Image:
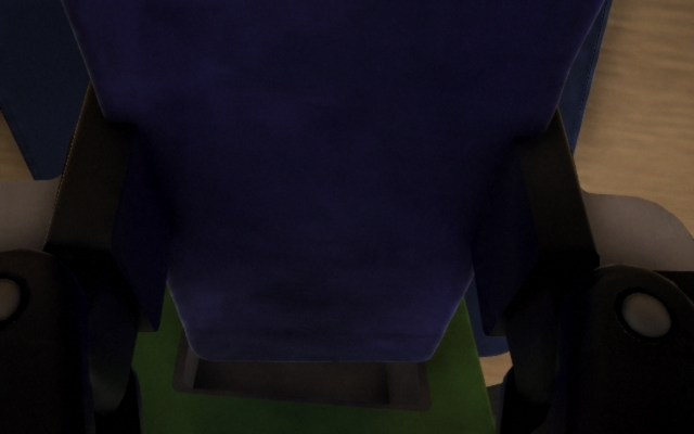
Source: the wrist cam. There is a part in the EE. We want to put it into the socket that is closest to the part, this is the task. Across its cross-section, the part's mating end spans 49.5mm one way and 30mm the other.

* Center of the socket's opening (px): (306, 335)
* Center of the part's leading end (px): (314, 301)
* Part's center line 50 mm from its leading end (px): (322, 148)
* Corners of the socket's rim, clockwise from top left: (204, 274), (406, 294), (422, 406), (179, 388)
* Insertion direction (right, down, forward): [-0.17, 0.76, 0.63]
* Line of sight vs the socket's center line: 39 deg
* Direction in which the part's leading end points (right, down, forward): [-0.07, 0.58, 0.81]
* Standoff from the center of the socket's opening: 14.5 mm
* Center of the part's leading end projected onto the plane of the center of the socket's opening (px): (306, 342)
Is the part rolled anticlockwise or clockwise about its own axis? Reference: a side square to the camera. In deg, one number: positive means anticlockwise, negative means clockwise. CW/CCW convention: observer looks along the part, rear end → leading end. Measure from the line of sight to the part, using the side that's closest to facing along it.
2
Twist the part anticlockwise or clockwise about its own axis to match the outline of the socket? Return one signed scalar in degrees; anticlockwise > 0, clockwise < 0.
-1
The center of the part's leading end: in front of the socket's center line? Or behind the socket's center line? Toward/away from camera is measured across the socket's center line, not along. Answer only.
In front
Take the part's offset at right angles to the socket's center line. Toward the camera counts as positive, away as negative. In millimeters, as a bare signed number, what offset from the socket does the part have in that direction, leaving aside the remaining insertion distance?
1.9
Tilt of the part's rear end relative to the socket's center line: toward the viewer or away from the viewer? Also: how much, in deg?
Toward, 15 deg
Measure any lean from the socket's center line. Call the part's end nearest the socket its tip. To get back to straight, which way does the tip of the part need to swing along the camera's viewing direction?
Toward the camera
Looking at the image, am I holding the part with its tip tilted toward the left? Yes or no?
No
